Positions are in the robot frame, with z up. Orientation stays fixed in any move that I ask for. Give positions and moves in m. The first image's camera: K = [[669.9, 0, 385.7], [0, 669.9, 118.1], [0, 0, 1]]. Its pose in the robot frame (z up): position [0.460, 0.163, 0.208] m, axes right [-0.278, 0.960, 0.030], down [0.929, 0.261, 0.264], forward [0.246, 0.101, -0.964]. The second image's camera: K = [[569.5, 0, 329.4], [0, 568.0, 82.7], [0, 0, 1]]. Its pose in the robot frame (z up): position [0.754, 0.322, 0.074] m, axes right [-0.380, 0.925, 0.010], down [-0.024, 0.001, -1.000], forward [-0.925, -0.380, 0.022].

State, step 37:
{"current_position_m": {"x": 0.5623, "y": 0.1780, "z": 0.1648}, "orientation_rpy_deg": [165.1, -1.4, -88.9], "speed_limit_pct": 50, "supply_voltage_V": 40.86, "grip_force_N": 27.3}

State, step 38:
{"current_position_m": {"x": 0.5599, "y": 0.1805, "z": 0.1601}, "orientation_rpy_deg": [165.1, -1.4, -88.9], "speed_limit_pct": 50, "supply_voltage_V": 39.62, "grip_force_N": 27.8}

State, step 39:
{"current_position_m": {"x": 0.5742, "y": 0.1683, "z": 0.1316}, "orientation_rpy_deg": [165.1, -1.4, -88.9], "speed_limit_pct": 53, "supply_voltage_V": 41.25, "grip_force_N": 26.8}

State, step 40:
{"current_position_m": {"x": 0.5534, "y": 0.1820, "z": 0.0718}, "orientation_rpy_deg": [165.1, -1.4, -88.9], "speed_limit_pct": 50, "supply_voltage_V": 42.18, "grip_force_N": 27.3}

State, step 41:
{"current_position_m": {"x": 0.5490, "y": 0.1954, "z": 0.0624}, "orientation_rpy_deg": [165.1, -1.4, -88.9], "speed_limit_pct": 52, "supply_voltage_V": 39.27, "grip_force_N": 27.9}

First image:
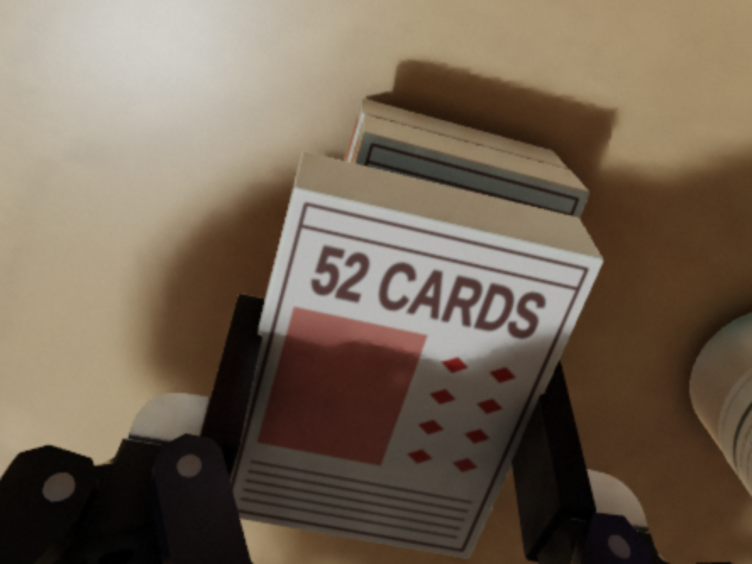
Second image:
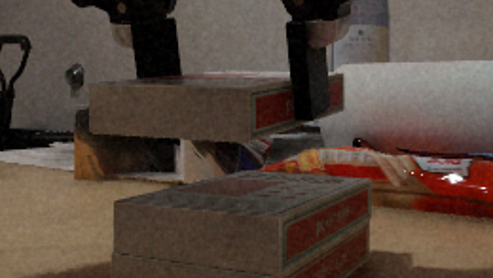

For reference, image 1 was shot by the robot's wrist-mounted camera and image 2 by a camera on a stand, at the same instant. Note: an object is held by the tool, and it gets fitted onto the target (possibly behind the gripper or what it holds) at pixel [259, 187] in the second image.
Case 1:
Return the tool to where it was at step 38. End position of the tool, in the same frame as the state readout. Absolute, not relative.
{"x": 0.5599, "y": 0.1805, "z": 0.1601}
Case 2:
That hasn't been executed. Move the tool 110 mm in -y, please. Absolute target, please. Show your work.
Now at {"x": 0.5490, "y": 0.1954, "z": 0.0624}
Move by {"x": 0.0000, "y": -0.1100, "z": 0.0000}
x: 0.5490 + 0.0000 = 0.5490
y: 0.1954 - 0.1100 = 0.0854
z: 0.0624 + 0.0000 = 0.0624
Answer: {"x": 0.5490, "y": 0.0854, "z": 0.0624}
